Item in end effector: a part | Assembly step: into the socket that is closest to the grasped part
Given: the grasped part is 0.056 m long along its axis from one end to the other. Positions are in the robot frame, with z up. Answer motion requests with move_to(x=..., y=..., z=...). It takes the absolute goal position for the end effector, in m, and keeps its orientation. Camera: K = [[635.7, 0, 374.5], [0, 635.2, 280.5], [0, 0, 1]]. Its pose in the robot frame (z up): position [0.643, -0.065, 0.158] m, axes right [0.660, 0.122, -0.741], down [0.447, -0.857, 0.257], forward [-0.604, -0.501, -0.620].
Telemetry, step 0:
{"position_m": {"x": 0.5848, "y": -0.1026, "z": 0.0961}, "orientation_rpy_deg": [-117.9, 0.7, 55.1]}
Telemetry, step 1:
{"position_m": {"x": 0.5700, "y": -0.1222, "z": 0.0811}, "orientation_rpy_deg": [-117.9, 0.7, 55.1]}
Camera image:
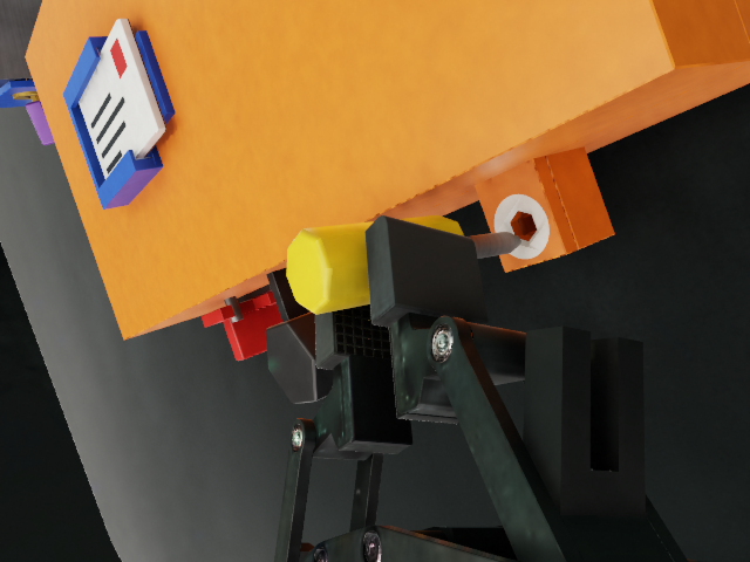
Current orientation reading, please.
[-117.9, 0.7, 55.1]

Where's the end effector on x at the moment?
0.5700
